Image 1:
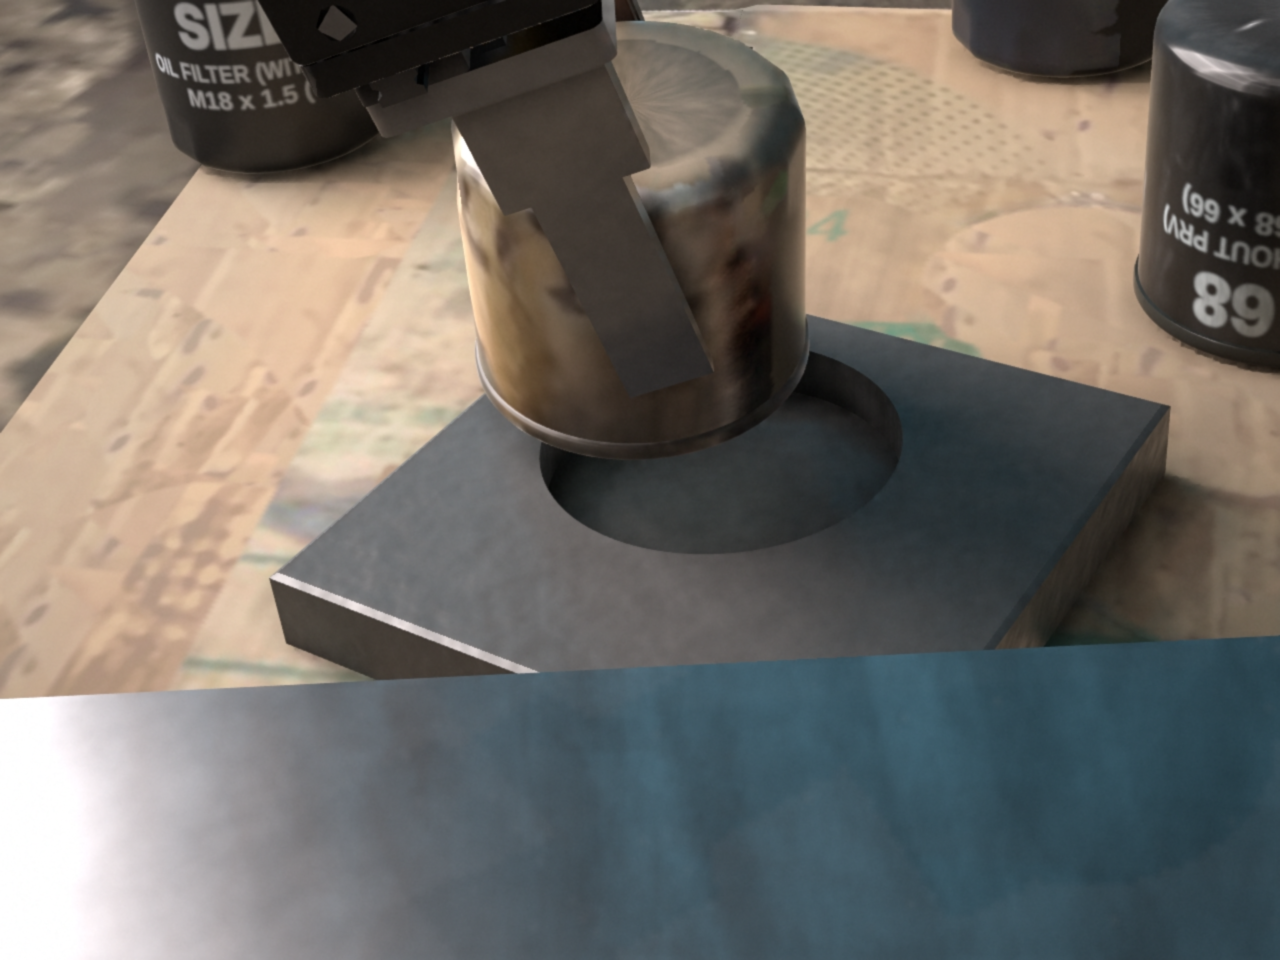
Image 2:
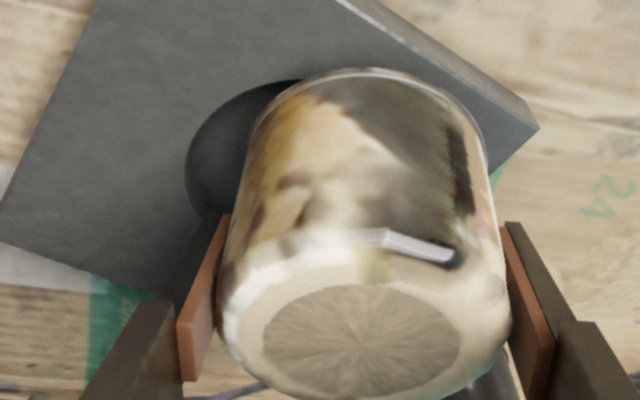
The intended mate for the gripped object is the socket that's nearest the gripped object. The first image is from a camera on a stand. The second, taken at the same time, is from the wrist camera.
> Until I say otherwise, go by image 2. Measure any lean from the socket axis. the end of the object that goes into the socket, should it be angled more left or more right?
left

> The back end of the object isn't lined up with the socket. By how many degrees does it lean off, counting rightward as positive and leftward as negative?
-7°

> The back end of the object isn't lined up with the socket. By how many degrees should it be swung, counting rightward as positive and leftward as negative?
+7°

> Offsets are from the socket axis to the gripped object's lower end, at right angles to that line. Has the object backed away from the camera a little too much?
No

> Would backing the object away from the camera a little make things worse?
No

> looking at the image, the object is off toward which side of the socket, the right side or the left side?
the right side

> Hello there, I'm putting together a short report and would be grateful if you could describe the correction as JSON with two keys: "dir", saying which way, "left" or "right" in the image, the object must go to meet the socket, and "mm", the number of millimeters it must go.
{"dir": "left", "mm": 18.7}
